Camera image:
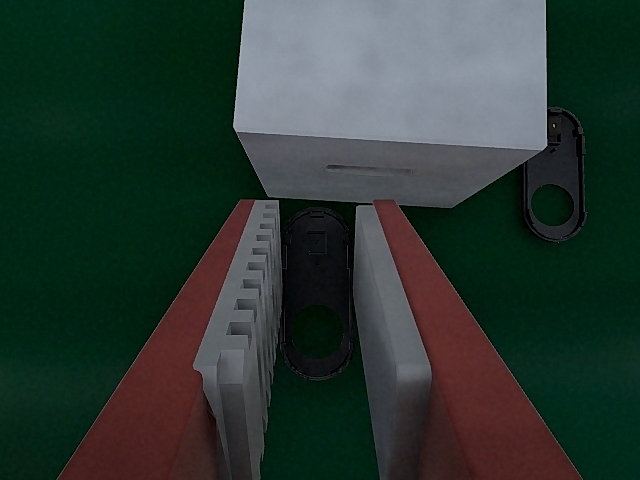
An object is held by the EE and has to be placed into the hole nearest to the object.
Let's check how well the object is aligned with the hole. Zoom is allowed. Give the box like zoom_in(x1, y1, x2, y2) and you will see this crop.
zoom_in(160, 70, 510, 420)
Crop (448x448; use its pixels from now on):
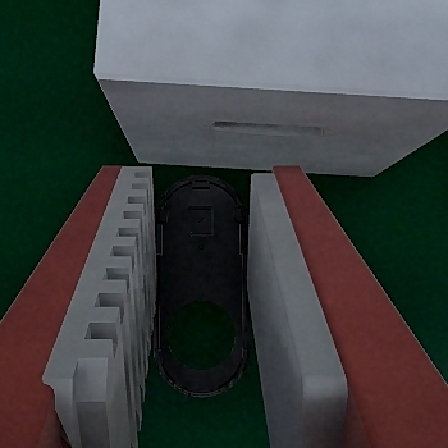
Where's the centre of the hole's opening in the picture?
(267, 129)
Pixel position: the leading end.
(200, 174)
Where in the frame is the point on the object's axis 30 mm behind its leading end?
(201, 378)
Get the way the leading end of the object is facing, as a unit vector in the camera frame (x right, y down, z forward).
[0.00, -0.99, 0.10]
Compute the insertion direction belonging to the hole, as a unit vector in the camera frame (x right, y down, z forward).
[0.06, -0.99, 0.13]
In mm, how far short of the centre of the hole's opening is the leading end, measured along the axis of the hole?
5.2 mm
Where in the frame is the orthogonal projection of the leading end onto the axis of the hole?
(265, 166)
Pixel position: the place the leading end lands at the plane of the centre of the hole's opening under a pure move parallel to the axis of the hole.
(202, 140)
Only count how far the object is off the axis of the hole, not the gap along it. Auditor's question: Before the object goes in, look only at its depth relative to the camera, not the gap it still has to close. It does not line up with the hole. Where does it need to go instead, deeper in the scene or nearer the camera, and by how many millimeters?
Nearer the camera, 7.2 mm
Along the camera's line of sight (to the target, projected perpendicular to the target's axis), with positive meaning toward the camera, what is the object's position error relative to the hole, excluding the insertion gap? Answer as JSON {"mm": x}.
{"mm": -7.2}
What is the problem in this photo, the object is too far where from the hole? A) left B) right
A
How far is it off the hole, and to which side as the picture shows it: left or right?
9.2 mm to the left
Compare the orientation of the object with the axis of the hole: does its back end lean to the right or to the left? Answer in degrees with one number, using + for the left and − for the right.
-4
